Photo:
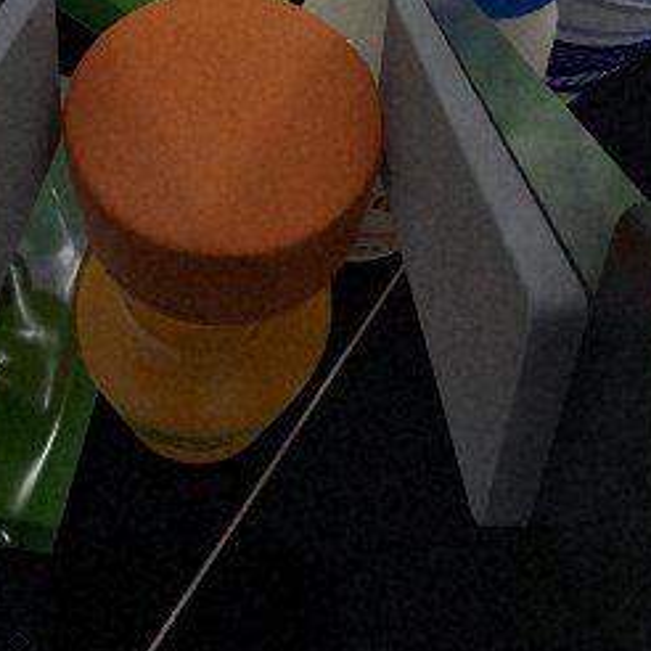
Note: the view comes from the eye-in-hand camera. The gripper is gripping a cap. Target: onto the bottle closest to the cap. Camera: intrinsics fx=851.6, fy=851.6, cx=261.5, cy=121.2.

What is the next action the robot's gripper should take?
Tilt the cap's back end 8° toward the viewer, pivoting on its bottom. Shift the cap 2 mm to the left and 2 mm away from the viewer. Then guide it straight on.
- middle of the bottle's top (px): [206, 239]
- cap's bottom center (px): [222, 190]
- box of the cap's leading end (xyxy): [81, 75, 362, 328]
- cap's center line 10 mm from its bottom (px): [224, 146]
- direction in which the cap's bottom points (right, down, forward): [-0.06, 0.53, 0.84]
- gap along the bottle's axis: 27 mm
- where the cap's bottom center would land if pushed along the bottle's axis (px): [216, 253]
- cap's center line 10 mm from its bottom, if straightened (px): [225, 158]
